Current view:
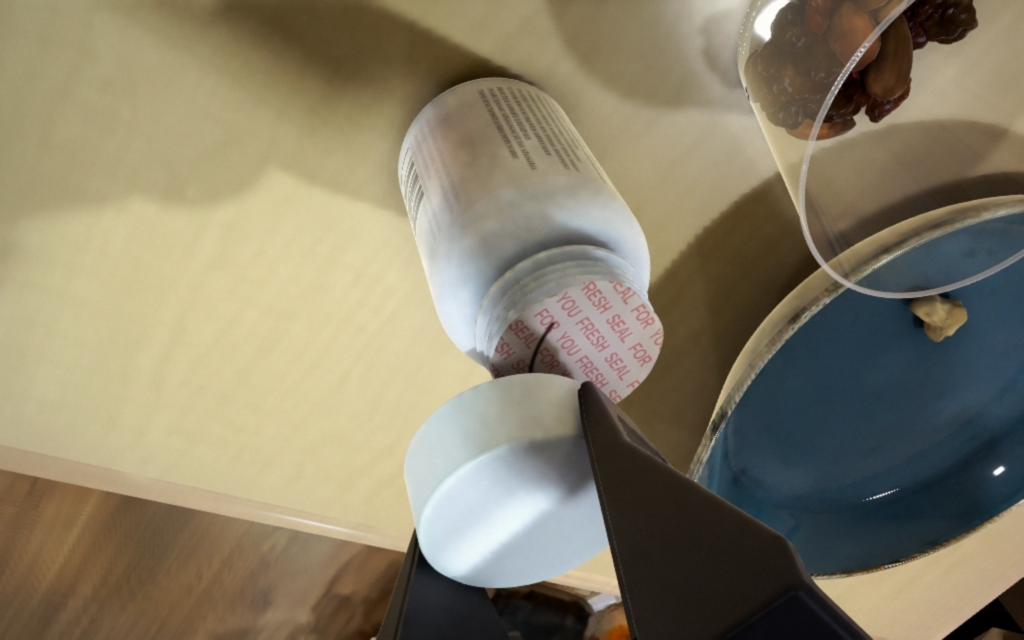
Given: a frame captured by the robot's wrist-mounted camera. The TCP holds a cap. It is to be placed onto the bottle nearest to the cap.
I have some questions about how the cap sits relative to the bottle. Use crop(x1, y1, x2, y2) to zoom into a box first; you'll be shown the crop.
crop(140, 10, 760, 630)
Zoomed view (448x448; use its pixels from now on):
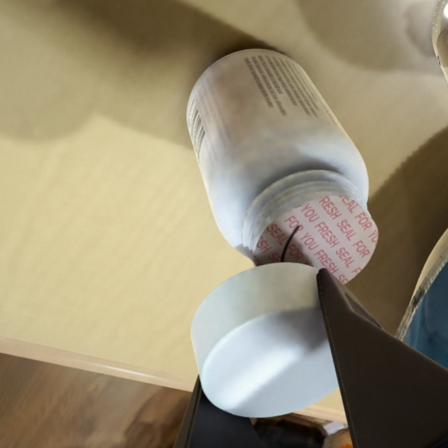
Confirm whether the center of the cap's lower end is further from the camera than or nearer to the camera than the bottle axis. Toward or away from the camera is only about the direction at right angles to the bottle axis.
Further
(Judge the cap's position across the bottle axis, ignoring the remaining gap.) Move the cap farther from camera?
No
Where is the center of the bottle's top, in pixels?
[318, 251]
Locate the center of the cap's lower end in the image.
[267, 320]
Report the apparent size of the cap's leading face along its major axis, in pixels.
156 px
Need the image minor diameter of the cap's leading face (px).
103 px
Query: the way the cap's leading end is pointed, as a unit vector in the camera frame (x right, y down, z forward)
[-0.25, -0.61, 0.76]
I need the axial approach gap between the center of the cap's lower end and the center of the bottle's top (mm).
8 mm
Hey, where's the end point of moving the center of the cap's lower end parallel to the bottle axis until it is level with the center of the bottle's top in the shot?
[261, 300]
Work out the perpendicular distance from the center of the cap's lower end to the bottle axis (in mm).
23 mm
